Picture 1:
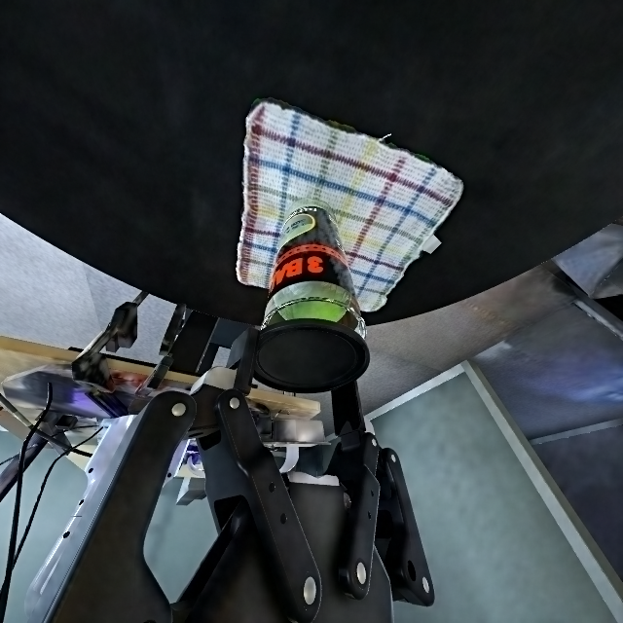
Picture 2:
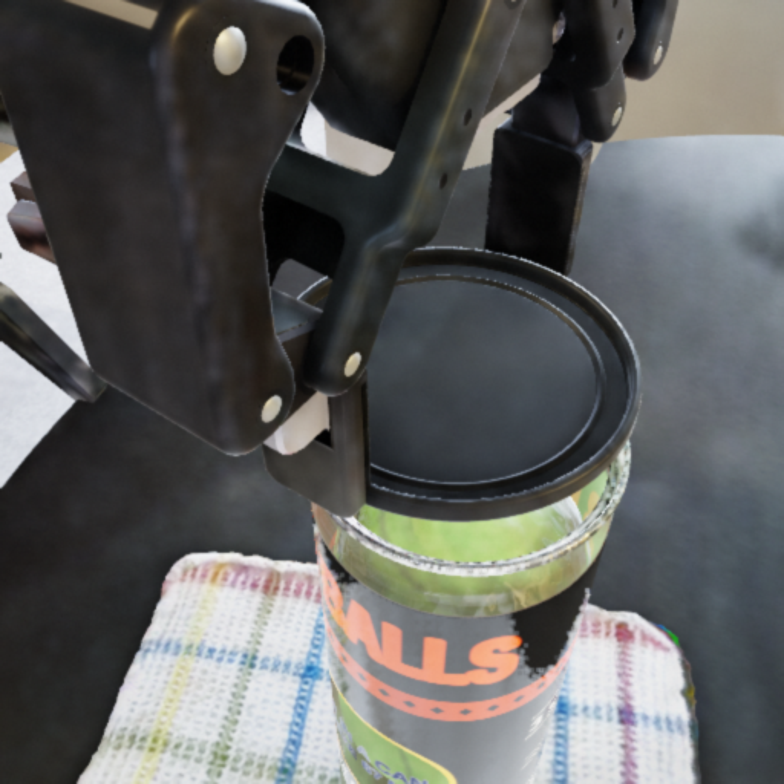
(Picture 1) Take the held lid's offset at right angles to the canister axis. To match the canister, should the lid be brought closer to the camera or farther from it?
Closer

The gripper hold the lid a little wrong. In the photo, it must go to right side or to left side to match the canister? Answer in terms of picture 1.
Right side
